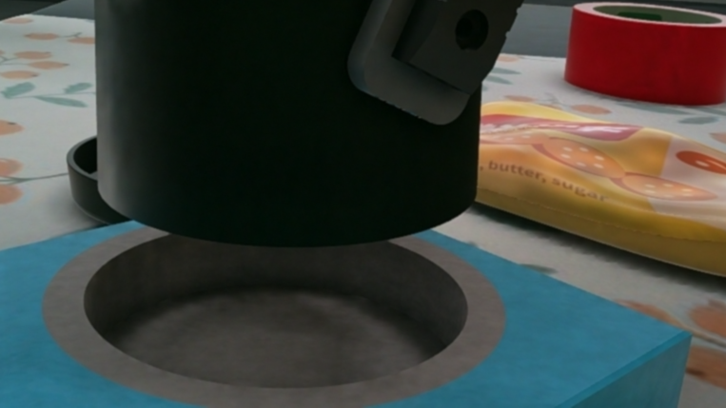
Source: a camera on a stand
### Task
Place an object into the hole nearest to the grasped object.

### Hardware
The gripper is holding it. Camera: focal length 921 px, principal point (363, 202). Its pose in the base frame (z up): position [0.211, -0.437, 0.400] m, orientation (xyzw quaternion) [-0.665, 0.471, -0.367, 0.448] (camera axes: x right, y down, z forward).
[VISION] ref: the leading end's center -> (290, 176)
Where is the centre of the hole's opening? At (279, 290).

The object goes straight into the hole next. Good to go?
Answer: Not yet. Move the object 1.3 mm left and 7.7 mm toward the camera. Then push it straight in.
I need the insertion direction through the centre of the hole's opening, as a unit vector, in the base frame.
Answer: [0.00, 0.00, -1.00]
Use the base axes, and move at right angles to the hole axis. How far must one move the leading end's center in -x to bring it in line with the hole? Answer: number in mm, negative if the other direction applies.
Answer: 7.7
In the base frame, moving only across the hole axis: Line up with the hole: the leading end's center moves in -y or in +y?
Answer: -y
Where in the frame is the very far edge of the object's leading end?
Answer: (292, 128)
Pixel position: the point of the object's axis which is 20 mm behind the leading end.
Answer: (292, 80)
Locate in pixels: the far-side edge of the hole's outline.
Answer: (283, 223)
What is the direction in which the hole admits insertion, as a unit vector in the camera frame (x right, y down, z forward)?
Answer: [-0.07, 0.94, 0.33]
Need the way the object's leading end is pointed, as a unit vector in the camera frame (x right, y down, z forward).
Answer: [-0.04, 0.94, 0.33]
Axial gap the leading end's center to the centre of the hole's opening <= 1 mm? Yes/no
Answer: No
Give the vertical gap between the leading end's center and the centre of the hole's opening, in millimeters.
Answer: 22.2
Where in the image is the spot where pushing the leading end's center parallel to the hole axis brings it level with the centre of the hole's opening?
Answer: (286, 275)
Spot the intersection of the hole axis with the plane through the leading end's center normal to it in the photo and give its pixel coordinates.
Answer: (283, 188)
